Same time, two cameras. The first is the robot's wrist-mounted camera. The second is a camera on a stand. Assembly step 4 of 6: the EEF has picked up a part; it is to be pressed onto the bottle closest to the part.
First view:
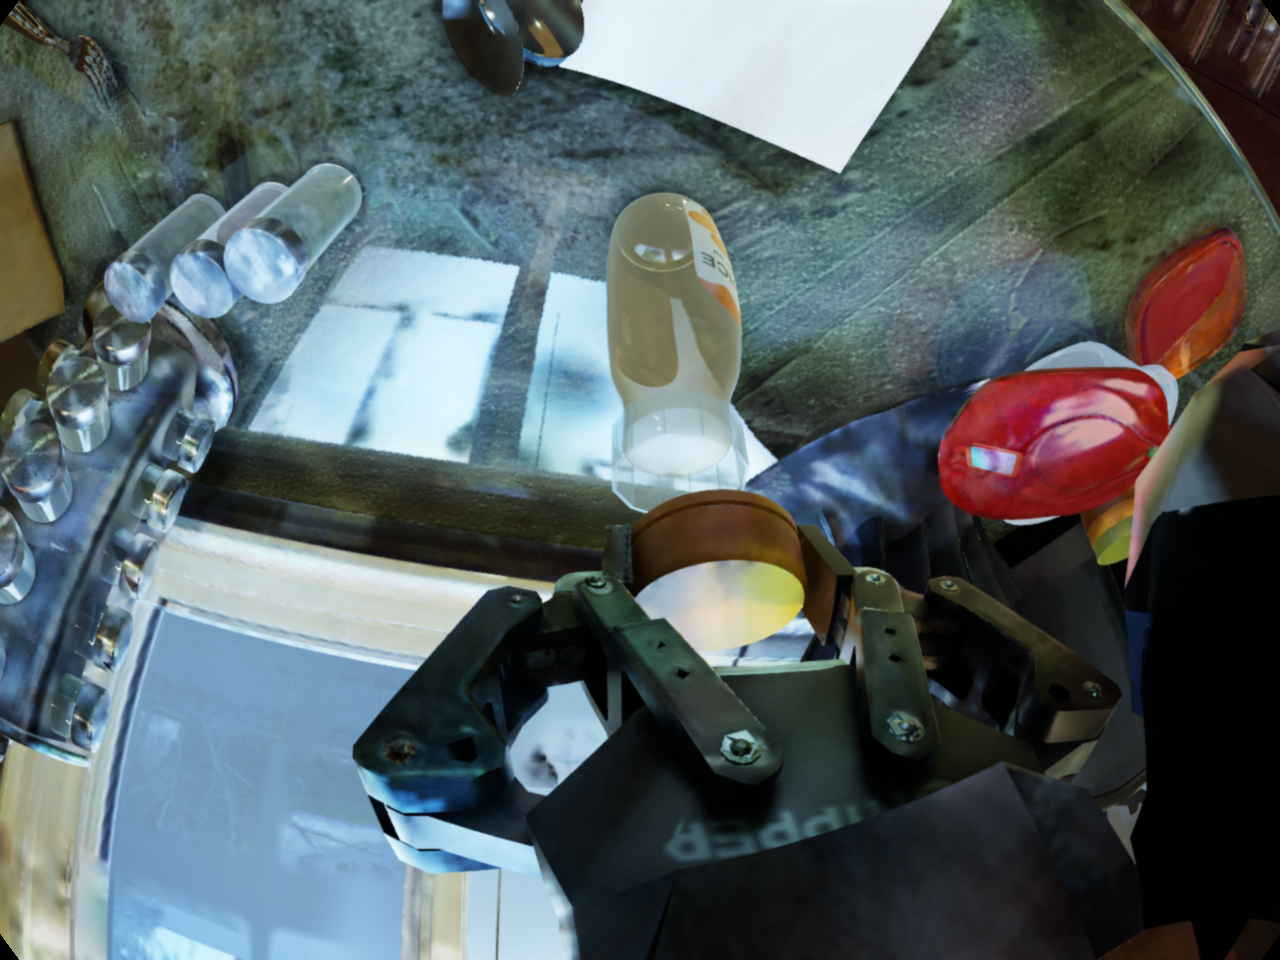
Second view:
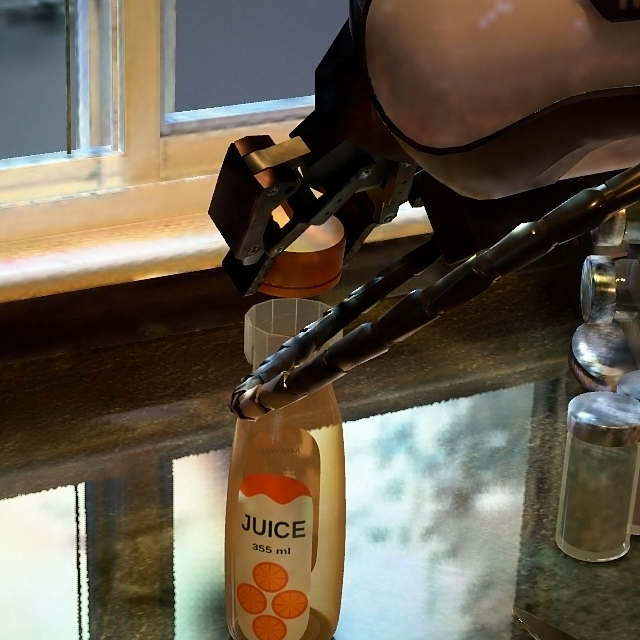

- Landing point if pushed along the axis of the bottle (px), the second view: (284, 323)
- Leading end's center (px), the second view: (285, 269)
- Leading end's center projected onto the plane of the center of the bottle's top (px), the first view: (704, 476)
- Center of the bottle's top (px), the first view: (680, 479)
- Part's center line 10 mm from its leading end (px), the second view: (288, 251)
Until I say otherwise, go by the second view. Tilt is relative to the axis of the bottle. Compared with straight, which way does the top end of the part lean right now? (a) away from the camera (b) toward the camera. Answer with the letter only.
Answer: b
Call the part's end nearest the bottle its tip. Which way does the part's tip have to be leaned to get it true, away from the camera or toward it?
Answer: Toward
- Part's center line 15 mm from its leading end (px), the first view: (716, 586)
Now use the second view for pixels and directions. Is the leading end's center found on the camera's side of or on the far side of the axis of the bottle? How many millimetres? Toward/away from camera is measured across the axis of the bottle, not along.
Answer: Camera's side, 7.0 mm
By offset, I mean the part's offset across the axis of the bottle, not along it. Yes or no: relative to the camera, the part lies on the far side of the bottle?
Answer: No
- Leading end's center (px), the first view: (711, 547)
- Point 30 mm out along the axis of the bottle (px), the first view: (685, 556)
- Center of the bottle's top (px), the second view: (294, 317)
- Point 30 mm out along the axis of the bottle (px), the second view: (295, 260)
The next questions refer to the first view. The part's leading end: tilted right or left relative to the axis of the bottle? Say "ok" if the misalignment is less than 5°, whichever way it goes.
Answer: ok
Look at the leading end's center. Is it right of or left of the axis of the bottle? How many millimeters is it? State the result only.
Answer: Right, 8.4 mm
